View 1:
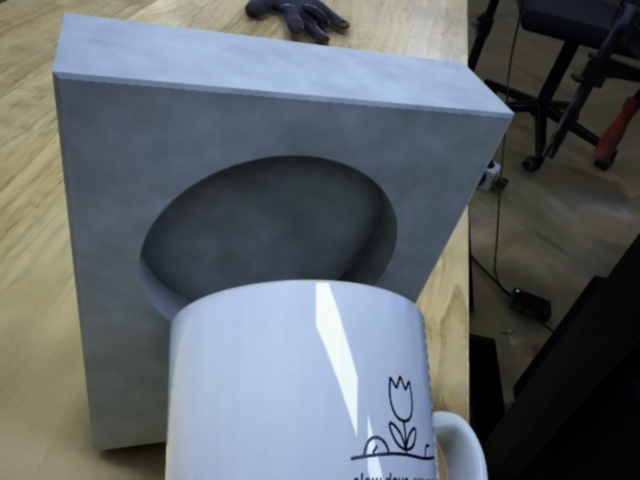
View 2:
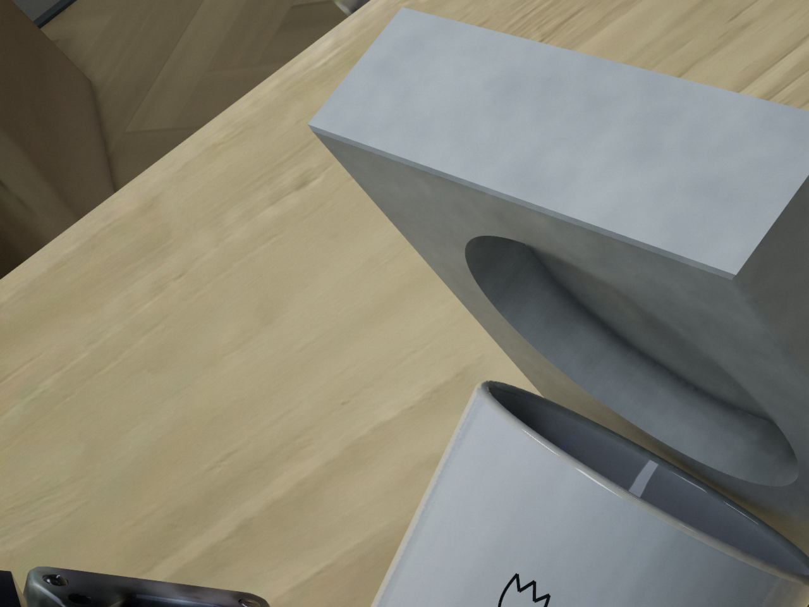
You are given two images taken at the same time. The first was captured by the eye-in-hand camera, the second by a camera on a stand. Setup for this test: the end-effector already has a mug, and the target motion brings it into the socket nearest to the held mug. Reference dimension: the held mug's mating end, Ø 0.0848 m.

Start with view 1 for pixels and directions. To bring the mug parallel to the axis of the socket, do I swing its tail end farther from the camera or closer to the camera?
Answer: Closer
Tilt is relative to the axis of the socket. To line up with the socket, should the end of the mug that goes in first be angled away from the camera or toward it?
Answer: away
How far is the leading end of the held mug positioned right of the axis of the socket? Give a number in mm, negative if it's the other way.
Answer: 1
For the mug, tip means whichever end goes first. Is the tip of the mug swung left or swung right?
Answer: It's swung right.
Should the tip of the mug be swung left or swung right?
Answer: It should be swung left.
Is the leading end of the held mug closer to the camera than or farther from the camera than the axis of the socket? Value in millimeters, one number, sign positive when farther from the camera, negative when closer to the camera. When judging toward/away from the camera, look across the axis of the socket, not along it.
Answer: 20
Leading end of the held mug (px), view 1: (298, 329)
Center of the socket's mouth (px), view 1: (275, 262)
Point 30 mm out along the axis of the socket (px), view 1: (295, 334)
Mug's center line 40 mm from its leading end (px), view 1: (302, 455)
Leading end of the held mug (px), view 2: (650, 474)
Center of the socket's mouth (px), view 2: (626, 363)
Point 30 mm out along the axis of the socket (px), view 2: (545, 474)
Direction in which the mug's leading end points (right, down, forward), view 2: [0.48, -0.87, -0.10]
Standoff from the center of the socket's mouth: 15 mm
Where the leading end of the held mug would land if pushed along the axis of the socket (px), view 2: (689, 420)
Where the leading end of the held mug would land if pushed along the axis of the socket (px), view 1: (289, 296)
